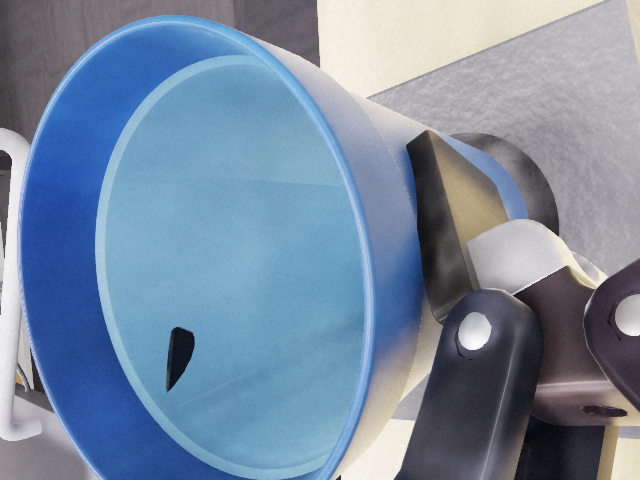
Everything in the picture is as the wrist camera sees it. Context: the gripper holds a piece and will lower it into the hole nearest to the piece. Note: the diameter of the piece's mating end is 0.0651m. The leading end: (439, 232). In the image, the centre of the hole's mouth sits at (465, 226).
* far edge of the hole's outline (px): (390, 239)
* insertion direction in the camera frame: [0.68, -0.10, 0.73]
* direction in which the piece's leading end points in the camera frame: [0.57, -0.08, 0.82]
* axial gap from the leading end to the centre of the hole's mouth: 18.5 mm
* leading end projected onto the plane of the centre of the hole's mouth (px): (467, 227)
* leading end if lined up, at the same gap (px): (437, 231)

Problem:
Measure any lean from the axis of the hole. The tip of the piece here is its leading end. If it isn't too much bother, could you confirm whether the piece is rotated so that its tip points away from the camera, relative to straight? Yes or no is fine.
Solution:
Yes

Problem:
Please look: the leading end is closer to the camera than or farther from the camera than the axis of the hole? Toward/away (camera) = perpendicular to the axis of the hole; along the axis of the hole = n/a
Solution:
closer

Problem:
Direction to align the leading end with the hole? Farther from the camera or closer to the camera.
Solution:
farther
